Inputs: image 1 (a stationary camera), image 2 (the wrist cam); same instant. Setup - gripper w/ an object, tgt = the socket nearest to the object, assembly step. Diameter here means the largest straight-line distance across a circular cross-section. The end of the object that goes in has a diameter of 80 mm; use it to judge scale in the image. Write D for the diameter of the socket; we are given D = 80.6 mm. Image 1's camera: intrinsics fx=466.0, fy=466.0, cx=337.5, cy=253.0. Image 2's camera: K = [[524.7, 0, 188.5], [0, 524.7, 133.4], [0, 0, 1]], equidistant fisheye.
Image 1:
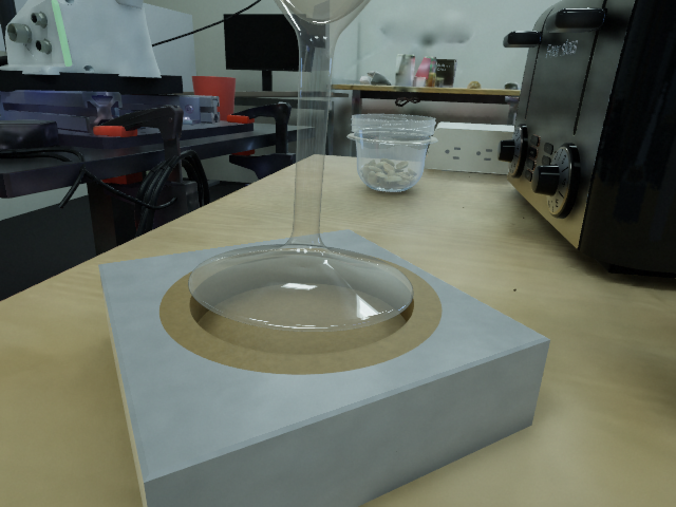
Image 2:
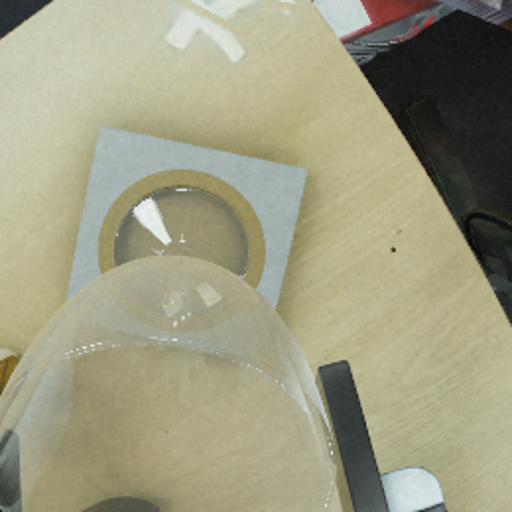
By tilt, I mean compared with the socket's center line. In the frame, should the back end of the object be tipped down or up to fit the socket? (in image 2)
up
